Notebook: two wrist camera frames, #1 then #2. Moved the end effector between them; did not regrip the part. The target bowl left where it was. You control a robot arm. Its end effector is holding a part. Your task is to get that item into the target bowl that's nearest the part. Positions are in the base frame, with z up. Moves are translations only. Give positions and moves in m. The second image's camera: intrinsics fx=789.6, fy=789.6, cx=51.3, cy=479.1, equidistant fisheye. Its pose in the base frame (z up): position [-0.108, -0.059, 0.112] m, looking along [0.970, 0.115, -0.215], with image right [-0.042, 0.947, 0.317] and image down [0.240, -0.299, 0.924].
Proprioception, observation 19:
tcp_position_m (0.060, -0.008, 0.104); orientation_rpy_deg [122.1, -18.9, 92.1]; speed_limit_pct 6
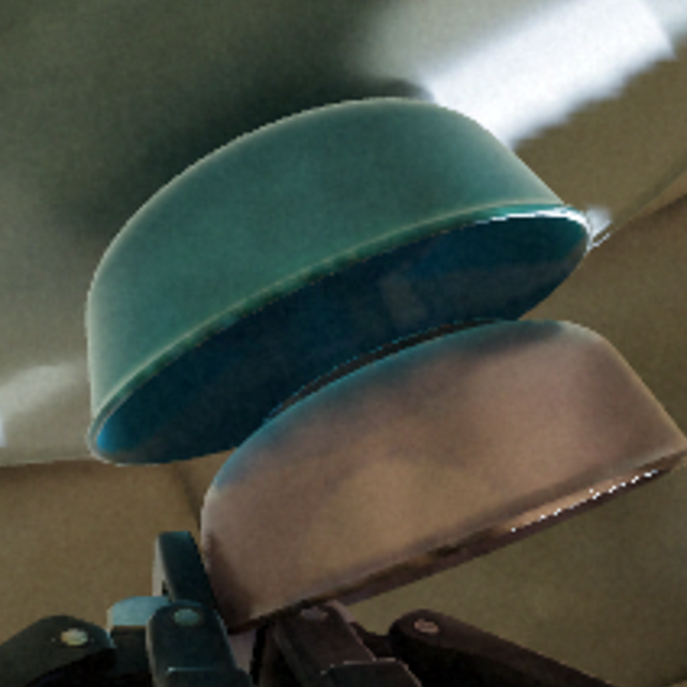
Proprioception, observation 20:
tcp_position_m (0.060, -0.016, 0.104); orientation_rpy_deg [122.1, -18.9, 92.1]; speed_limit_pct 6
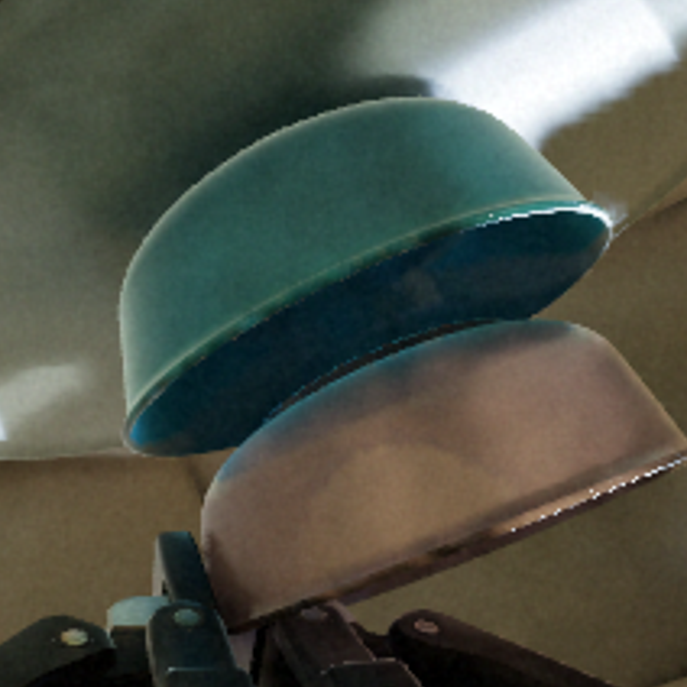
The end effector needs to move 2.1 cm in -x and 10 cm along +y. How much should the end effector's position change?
(-0.021, 0.100, 0.000)
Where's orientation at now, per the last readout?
[122.1, -18.9, 92.1]
